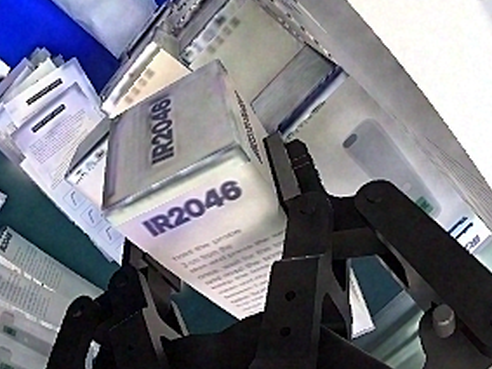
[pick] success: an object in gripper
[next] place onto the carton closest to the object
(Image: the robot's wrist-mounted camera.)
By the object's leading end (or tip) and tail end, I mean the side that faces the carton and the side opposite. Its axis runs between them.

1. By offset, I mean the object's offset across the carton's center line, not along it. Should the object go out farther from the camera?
No
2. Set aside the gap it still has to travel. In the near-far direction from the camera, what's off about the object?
It's too far from the camera.
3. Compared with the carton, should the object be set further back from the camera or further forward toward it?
Further forward
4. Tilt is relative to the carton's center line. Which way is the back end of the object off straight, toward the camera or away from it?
Away from the camera, by 15.3°.
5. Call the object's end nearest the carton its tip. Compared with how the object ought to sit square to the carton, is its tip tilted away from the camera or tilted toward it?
Toward it
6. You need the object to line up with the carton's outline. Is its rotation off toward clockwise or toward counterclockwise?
It's off toward clockwise.
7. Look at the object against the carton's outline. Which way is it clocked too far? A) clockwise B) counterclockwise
A
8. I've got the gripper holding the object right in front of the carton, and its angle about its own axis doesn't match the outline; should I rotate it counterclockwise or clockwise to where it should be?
Rotate it 19.0° counterclockwise.
